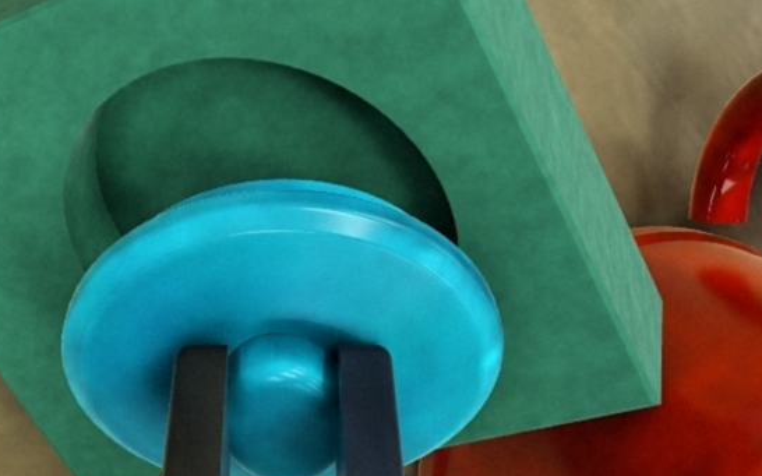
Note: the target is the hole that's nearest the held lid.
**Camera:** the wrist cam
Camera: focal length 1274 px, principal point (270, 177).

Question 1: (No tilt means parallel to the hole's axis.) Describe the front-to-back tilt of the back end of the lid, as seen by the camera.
Leaning away from the camera
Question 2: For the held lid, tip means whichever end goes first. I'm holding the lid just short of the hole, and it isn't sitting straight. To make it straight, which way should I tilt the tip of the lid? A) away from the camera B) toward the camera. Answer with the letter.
A
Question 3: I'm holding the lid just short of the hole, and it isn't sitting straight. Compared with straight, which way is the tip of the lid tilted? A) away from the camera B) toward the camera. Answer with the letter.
B
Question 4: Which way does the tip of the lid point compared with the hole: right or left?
Left
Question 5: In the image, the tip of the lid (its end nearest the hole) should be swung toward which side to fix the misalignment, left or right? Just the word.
right
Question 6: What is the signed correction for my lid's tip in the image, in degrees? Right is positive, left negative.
17°
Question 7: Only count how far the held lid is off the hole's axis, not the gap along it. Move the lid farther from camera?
Yes
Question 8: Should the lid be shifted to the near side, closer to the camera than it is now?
No
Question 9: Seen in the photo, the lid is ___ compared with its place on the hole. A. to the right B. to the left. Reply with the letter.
A
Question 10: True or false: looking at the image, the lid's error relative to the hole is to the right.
True
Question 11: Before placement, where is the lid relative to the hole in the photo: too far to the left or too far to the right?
It's too far to the right.
